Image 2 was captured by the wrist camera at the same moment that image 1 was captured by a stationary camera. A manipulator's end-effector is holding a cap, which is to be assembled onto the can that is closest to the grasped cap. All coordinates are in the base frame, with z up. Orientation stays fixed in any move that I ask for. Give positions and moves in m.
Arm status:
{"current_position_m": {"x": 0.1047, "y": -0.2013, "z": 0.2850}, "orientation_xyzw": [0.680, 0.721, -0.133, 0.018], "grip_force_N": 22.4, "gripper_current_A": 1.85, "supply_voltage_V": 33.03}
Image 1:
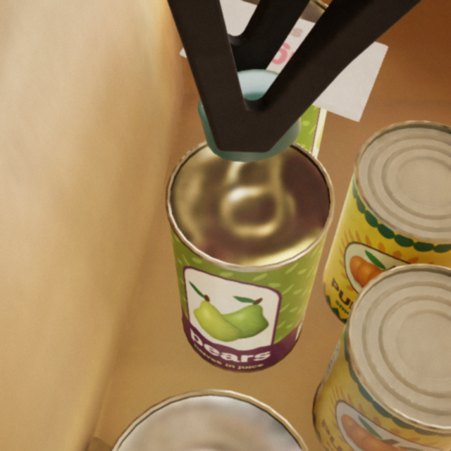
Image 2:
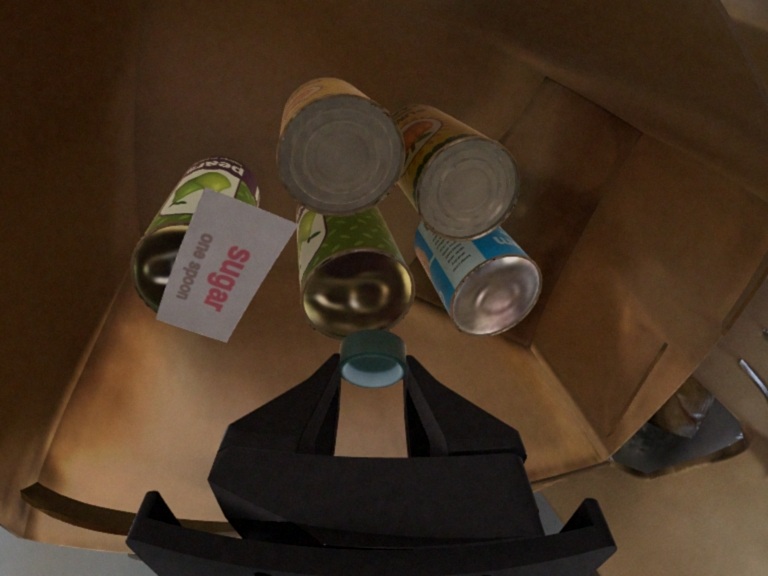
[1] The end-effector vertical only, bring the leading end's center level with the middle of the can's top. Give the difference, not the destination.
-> {"x": 0.0000, "y": 0.0000, "z": -0.0353}
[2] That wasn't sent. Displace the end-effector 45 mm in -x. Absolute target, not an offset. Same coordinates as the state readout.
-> {"x": 0.0597, "y": -0.2013, "z": 0.2850}
